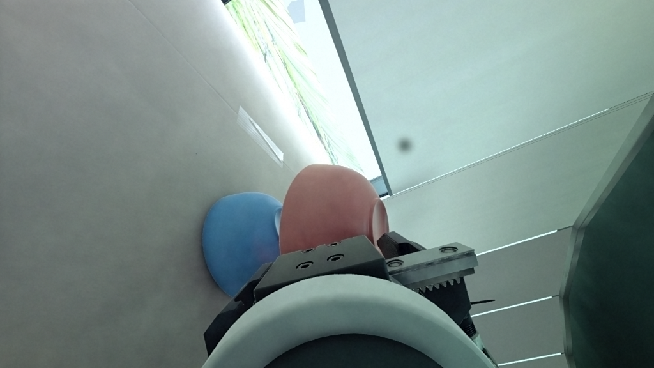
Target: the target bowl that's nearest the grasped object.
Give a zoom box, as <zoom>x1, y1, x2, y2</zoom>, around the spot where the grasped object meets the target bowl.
<zoom>180, 118, 430, 368</zoom>
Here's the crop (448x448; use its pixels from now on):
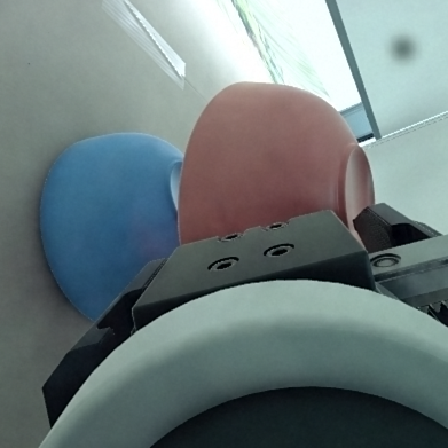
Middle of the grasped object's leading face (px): (260, 197)
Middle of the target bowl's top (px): (192, 196)
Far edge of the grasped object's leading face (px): (306, 183)
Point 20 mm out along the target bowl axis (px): (218, 186)
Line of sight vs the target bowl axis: 63°
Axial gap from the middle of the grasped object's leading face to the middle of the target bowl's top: 53.2 mm
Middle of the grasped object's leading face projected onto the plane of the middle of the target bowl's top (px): (181, 228)
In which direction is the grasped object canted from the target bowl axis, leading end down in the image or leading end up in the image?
Up
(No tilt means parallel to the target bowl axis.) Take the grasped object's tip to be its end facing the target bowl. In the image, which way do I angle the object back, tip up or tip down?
Tip down
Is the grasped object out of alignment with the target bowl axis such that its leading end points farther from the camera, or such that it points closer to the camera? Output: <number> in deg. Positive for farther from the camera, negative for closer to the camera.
16
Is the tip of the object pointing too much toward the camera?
No
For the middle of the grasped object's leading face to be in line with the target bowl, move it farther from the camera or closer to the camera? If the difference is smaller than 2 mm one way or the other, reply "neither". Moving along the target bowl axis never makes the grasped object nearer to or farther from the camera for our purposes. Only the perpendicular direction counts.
Farther
